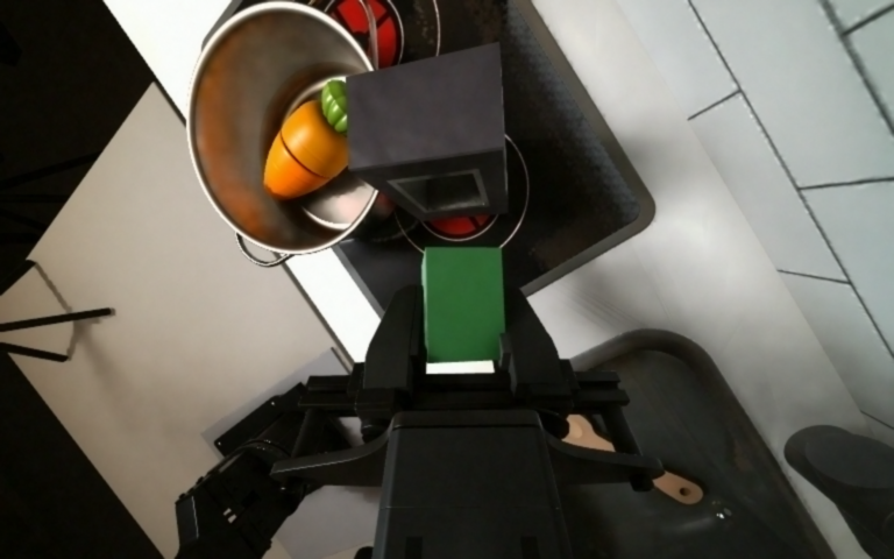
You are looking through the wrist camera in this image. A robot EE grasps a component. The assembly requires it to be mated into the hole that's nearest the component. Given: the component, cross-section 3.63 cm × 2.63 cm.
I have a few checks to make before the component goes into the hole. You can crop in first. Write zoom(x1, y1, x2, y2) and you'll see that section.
zoom(290, 100, 550, 360)
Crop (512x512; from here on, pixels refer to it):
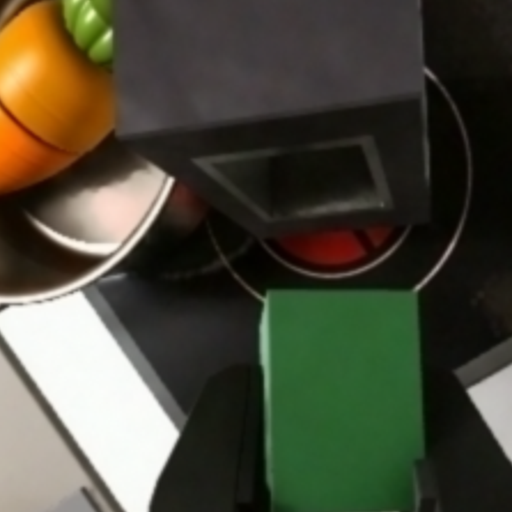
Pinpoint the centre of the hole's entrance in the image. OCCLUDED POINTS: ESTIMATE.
(307, 188)
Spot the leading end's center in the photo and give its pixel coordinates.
(327, 310)
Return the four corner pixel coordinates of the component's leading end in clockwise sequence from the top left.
(266, 289), (418, 290), (370, 324), (260, 324)
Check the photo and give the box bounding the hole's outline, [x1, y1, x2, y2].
[209, 144, 383, 217]
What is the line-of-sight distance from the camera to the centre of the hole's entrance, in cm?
12.0 cm
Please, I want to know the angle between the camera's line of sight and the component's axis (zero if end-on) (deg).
79 degrees
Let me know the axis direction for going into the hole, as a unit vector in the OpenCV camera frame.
[-0.04, -1.00, 0.03]
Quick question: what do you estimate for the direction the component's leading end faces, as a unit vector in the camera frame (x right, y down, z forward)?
[-0.02, -0.99, 0.11]
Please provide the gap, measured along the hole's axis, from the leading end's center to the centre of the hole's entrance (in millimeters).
25.5 mm
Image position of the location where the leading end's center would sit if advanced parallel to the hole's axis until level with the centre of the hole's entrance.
(323, 186)
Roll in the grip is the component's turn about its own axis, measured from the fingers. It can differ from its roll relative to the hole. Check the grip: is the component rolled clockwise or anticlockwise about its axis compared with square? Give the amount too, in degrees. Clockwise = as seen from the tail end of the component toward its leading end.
clockwise, 8 degrees
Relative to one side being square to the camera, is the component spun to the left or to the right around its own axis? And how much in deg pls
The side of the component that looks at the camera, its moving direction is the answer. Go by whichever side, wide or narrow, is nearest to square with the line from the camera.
right, 9 degrees
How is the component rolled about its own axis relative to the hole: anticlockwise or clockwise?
clockwise
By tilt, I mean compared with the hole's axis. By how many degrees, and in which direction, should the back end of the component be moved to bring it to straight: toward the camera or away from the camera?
5°, away from the camera
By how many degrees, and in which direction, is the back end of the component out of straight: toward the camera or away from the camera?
5°, toward the camera
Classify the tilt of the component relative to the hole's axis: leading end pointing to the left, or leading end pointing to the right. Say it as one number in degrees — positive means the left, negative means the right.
-1
